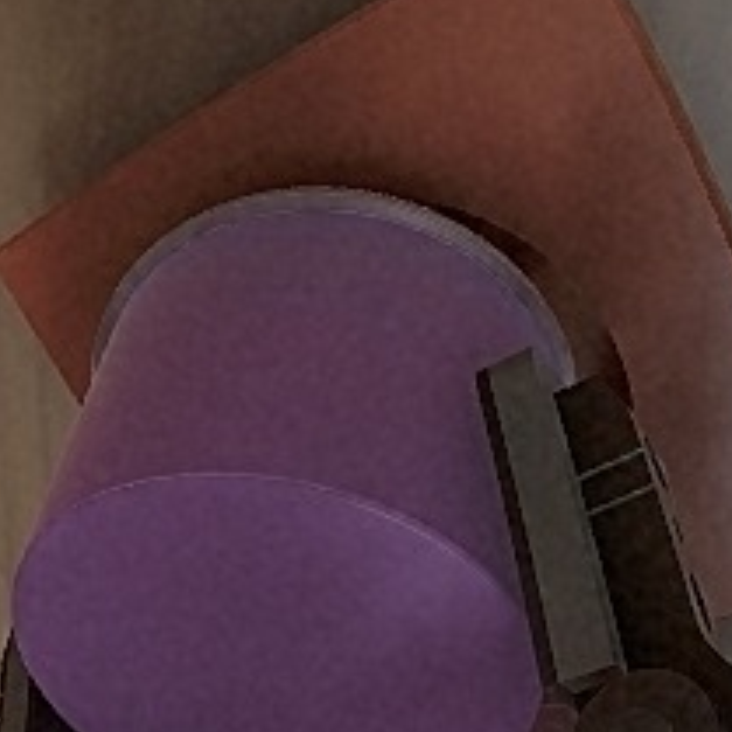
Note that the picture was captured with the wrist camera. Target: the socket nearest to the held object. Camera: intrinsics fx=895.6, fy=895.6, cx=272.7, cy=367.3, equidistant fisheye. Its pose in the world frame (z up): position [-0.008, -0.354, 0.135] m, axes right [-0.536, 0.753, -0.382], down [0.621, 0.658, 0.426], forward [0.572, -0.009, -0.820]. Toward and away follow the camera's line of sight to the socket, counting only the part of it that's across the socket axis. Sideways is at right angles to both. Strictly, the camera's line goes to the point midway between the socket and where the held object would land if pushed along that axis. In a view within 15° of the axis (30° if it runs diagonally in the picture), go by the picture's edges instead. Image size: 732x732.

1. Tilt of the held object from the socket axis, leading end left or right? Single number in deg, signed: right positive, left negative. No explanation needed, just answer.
-12
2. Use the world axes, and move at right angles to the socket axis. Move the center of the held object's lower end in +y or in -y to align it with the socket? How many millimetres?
+y, 10.5 mm
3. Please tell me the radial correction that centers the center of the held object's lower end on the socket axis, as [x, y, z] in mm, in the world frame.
[1.3, 10.5, 0.0]
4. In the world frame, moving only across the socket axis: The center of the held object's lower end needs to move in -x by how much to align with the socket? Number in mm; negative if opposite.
-1.3
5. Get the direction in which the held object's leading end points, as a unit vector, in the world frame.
[0.06, -0.21, -0.98]
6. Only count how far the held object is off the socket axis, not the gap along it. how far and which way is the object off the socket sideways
10.0 mm left
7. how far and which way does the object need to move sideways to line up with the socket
10.0 mm right
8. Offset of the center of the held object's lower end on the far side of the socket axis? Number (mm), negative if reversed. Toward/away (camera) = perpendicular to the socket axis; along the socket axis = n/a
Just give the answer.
-3.3
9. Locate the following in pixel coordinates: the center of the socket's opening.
(399, 426)
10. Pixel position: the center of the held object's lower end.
(330, 418)
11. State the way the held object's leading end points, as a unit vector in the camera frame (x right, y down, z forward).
[0.18, -0.52, 0.84]
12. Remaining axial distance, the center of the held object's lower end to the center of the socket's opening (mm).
13.3 mm
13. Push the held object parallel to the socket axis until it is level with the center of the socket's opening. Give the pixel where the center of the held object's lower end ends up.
(357, 380)
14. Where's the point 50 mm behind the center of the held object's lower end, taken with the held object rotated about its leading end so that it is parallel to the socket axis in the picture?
(181, 629)
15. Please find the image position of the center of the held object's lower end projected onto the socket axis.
(376, 467)
